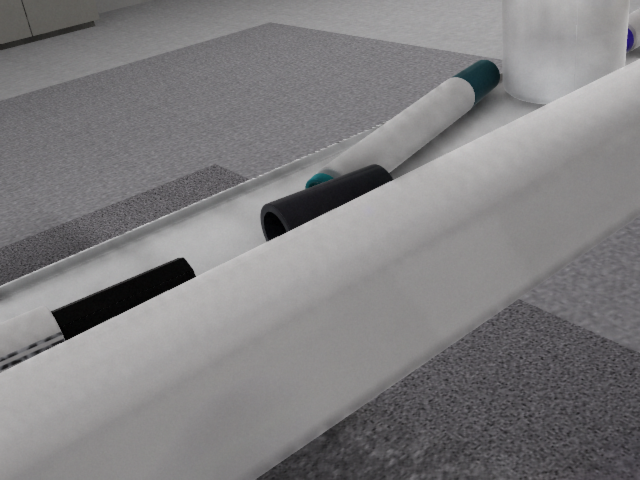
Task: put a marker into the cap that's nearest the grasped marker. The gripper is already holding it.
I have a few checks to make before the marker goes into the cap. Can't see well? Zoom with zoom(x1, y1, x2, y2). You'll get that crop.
zoom(20, 100, 330, 410)
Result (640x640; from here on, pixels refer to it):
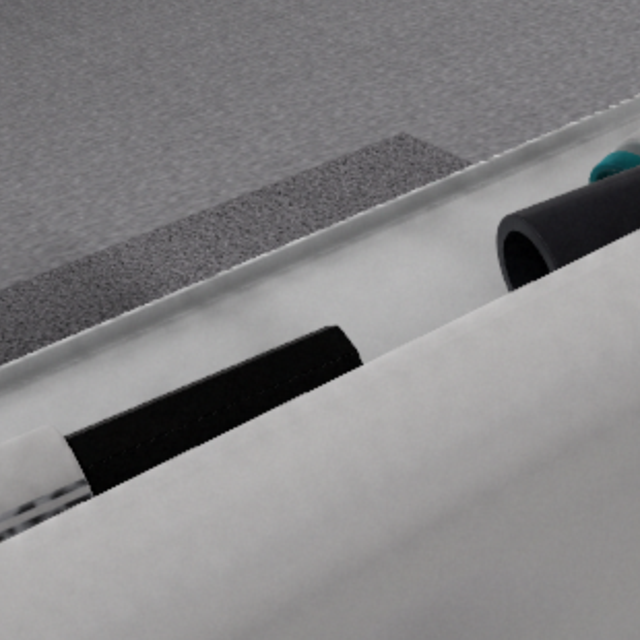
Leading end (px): (349, 368)
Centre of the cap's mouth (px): (532, 278)
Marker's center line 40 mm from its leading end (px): (67, 492)
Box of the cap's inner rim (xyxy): [505, 229, 561, 327]
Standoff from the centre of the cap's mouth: 30.2 mm
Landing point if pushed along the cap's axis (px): (534, 288)

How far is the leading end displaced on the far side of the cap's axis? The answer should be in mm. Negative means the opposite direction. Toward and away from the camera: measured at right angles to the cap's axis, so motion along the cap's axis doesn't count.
0.8

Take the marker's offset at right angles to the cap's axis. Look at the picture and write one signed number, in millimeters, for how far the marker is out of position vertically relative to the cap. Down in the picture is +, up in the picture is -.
+1.5 mm

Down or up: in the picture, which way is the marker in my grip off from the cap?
down

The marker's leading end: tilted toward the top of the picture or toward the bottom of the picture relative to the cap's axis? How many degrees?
Up, 1°

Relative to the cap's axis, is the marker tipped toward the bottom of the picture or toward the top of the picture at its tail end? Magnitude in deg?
Down, 1°
